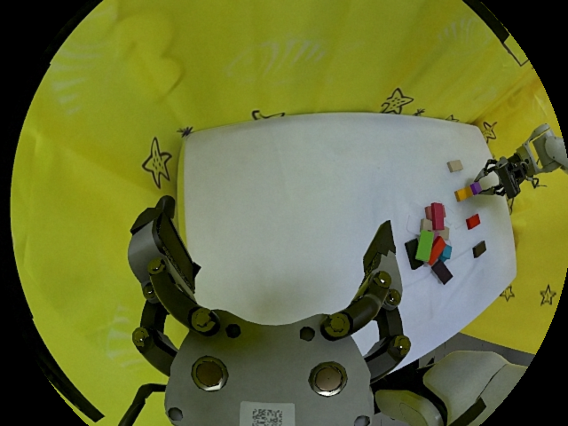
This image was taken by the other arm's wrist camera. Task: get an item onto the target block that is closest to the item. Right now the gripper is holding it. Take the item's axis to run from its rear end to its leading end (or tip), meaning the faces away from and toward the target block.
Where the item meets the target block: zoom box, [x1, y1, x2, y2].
[430, 150, 530, 250]
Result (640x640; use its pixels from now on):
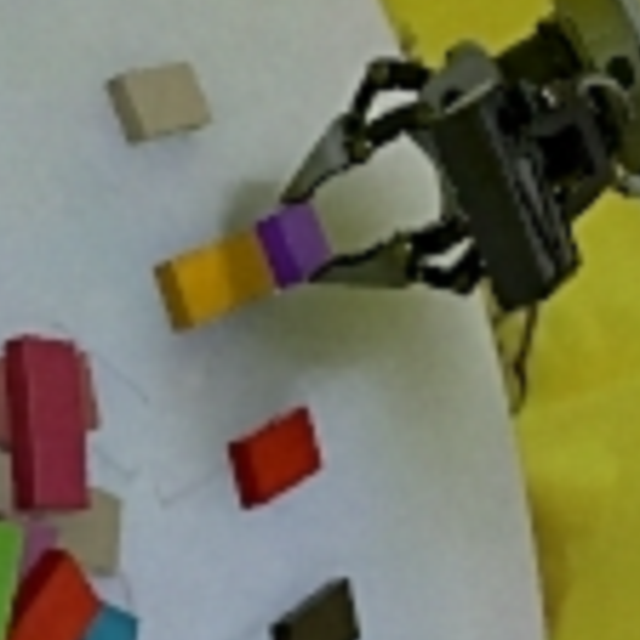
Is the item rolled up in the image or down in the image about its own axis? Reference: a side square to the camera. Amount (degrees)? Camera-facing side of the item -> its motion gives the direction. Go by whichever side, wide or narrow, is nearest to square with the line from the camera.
down, 3 degrees
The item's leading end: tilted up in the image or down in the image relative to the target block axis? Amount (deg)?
down, 2 degrees
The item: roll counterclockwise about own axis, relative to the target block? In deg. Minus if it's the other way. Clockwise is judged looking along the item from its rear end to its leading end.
4
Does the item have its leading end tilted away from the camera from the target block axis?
no
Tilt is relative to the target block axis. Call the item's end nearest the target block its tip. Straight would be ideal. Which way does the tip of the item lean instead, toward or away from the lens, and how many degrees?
Toward the lens, 13°
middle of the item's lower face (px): (283,245)
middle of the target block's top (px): (233,272)
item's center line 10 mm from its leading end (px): (300,237)
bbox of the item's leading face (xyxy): [252, 203, 310, 292]
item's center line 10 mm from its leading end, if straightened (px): (299,238)
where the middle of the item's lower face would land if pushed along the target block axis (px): (251,258)
